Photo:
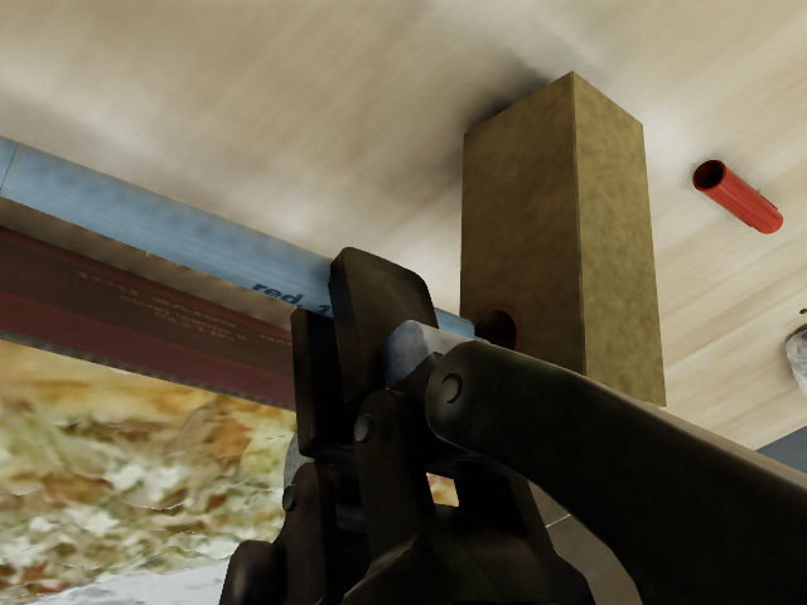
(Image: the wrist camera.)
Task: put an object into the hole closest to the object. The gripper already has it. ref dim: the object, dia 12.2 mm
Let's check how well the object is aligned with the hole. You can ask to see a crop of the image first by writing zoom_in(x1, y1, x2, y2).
zoom_in(410, 240, 570, 400)
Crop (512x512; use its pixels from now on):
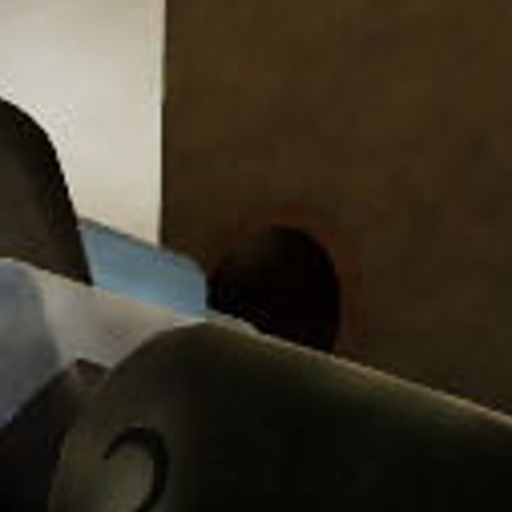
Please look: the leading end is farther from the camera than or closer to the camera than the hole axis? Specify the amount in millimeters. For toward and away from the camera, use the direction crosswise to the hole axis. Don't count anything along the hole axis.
2.1 mm closer
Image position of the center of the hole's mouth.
(265, 320)
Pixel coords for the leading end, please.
(254, 343)
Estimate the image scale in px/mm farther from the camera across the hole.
8.9
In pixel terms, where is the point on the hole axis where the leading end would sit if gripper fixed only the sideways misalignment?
(243, 314)
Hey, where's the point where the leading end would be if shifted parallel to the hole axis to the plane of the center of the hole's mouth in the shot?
(276, 350)
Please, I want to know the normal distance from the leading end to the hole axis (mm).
2.9
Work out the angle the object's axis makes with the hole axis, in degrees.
5
